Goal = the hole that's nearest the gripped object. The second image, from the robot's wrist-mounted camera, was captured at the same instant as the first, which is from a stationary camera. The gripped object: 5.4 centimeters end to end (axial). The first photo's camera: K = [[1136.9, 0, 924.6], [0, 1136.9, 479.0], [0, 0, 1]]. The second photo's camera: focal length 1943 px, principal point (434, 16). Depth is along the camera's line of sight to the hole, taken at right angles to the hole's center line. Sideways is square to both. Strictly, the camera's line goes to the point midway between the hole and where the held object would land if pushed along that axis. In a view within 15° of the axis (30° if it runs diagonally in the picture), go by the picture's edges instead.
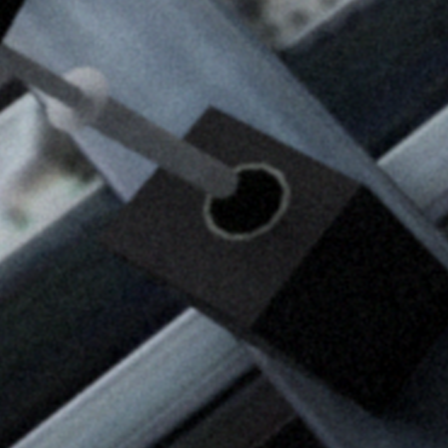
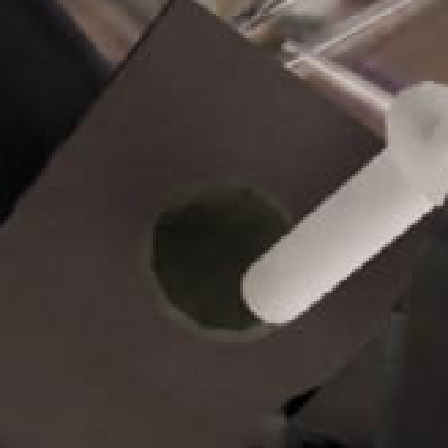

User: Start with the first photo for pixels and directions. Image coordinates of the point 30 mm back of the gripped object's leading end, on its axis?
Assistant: (34, 74)
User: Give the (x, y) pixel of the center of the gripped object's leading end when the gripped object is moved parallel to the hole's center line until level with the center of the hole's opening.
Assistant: (228, 186)
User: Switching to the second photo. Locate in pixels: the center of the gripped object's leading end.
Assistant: (272, 292)
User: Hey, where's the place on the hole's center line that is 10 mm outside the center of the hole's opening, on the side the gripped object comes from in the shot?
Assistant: (274, 210)
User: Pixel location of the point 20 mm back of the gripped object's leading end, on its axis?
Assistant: (414, 173)
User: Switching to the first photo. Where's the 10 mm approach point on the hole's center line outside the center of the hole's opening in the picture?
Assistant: (200, 162)
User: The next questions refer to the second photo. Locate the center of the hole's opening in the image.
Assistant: (225, 255)
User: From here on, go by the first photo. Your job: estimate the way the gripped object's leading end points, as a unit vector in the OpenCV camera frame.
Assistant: [0.17, 0.19, 0.97]
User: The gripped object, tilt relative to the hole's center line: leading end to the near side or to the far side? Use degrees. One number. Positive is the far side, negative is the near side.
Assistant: -1
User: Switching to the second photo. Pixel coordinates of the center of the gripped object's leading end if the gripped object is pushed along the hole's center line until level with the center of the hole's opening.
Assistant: (268, 296)
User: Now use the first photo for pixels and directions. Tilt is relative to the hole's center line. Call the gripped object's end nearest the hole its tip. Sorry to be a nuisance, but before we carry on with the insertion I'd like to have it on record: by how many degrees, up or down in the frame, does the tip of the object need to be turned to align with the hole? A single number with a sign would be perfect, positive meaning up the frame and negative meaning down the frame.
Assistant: -9°
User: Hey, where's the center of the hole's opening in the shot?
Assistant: (246, 201)
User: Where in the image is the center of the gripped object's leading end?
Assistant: (224, 183)
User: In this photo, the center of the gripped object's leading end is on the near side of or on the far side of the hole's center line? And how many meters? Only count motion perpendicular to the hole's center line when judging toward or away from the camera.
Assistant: Far side, 0.0042 m
